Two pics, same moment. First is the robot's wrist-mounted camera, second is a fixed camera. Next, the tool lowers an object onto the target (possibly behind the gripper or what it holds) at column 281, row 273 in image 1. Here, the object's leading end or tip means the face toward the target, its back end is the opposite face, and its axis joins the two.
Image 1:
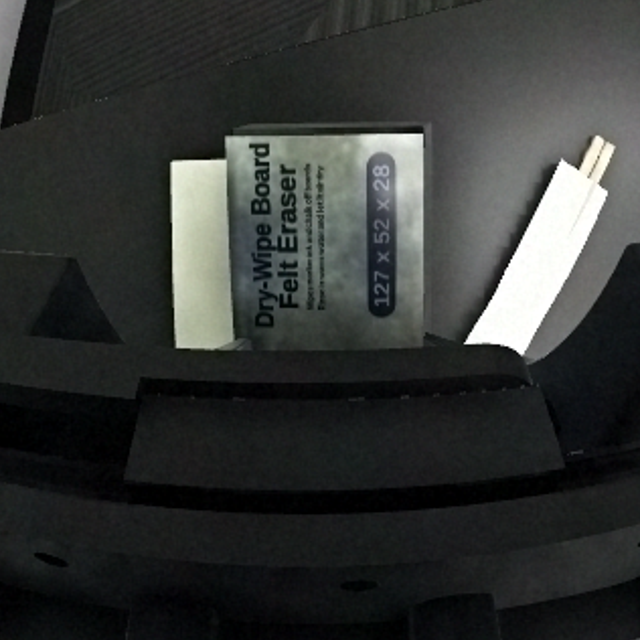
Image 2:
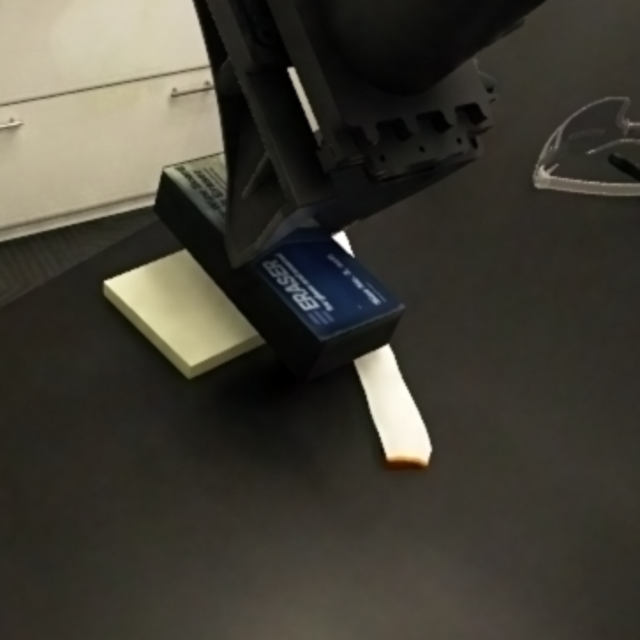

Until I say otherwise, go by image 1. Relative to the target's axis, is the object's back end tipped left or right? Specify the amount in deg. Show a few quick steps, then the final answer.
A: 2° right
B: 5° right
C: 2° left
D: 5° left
Leading end at (343, 331)
10 mm back along its center line: (342, 342)
If it were straight, that would be at (339, 337)
The difference has a component of 2.6 px right
At about 3.45 px/mm, that's 2.6 / 3.45 = 0.8 mm
Its back end leans asin(0.8 / 10) = 5° that way, so its leading end points left
Answer: B
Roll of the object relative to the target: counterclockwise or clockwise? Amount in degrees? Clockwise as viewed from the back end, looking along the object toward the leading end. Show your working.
Across its leading end, its midline runs from (255, 330) to (431, 329)
Matched to the target, that would run from (255, 333) to (431, 326)
So it's rolled about 2° clockwise
Answer: 2° clockwise
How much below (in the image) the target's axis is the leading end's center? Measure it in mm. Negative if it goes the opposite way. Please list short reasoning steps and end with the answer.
Leading end at (343, 331), target at (281, 273)
Gap along the axis ≈ 13.8 mm
Pushed straight on, it lands at (346, 324)
Its miss has a component of 49.3 px down in the image
Scale that way ≈ 2.96 px/mm
Offset = 49.3 / 2.96 = 16.7 mm
Answer: +16.7
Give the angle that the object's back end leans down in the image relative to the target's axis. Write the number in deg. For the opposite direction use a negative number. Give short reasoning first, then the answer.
Leading end at (343, 331)
10 mm back along its center line: (342, 342)
If it were straight, that would be at (339, 337)
The difference has a component of 5.8 px down in the image
At about 3.32 px/mm, that's 5.8 / 3.32 = 1.7 mm
Its back end leans asin(1.7 / 10) = 10° that way, so its leading end points up in the image
Answer: +10
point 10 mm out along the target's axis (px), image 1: (275, 276)
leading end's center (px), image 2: (263, 274)
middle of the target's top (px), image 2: (206, 293)
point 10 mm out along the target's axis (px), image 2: (207, 278)
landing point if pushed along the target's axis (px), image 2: (260, 296)
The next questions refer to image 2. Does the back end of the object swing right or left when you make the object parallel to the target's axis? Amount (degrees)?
10° left
